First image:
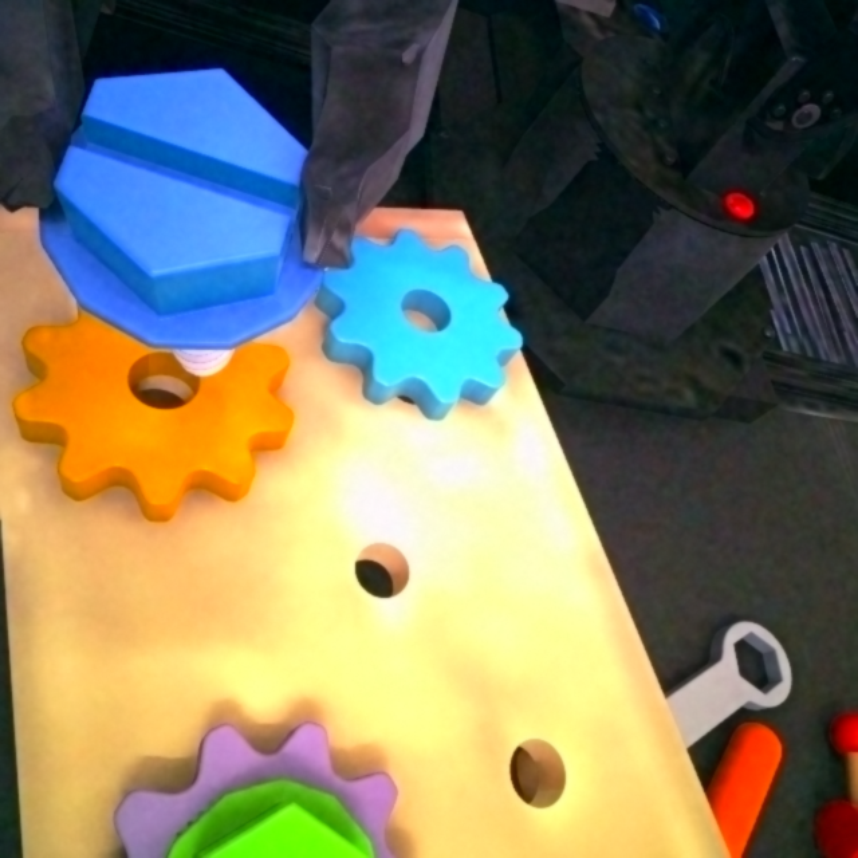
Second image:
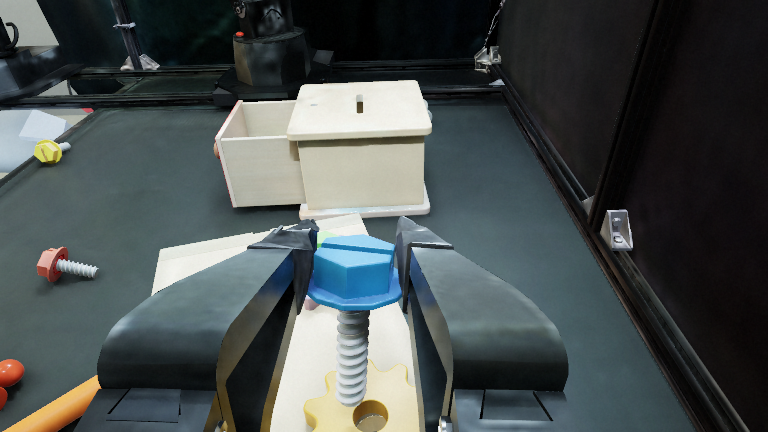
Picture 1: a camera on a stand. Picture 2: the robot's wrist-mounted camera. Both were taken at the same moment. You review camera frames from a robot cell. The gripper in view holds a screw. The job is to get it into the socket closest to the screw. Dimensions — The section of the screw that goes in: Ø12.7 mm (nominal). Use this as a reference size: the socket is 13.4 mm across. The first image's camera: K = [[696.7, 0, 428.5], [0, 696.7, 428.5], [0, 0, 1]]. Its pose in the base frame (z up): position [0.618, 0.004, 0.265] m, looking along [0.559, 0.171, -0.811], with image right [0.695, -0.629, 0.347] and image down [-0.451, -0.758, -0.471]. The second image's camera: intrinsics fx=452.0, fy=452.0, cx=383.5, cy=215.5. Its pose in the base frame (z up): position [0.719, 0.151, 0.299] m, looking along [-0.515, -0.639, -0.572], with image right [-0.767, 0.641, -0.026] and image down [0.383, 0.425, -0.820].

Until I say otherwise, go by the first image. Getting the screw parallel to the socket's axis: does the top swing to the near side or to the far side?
Far side

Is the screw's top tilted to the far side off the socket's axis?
No

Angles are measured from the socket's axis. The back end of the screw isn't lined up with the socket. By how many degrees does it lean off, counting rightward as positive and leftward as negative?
-5°

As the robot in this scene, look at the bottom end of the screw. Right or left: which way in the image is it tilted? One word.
right
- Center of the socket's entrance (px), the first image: (164, 379)
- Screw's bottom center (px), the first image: (204, 349)
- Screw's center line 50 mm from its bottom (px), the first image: (192, 214)
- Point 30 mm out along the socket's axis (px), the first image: (171, 284)
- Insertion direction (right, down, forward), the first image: [-0.35, 0.47, 0.81]
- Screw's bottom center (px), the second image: (350, 396)
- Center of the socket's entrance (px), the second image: (370, 416)
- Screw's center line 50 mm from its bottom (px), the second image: (354, 273)
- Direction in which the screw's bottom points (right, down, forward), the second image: [-0.05, 0.94, 0.33]
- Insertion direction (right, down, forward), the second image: [0.03, 0.82, 0.57]
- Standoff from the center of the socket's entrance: 12.7 mm
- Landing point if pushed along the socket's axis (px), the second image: (352, 416)
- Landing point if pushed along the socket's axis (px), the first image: (199, 384)

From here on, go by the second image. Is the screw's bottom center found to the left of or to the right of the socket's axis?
Left

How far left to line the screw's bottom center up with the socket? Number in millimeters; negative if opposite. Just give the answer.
-6.7
